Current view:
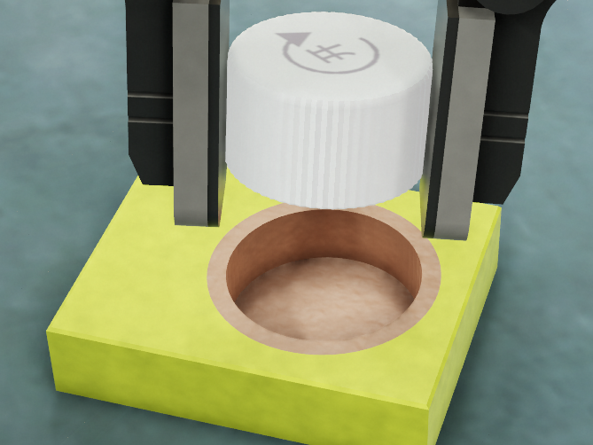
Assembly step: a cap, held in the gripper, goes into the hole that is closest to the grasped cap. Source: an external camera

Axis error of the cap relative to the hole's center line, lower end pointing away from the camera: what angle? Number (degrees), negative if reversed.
-9.3
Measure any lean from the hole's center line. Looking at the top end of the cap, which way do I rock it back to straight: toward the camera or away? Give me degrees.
Toward the camera, 9.3°
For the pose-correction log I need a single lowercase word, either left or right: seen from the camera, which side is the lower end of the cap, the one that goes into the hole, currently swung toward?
left
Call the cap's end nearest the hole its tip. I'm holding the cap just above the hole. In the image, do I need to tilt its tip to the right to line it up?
Yes
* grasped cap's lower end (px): [325, 158]
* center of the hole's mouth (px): [323, 272]
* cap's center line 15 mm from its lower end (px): [329, 73]
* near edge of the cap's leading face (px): [327, 210]
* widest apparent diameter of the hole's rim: 196 px
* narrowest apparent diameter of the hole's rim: 131 px
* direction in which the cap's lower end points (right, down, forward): [-0.05, 0.82, 0.57]
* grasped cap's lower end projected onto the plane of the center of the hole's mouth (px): [327, 272]
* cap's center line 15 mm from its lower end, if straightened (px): [323, 81]
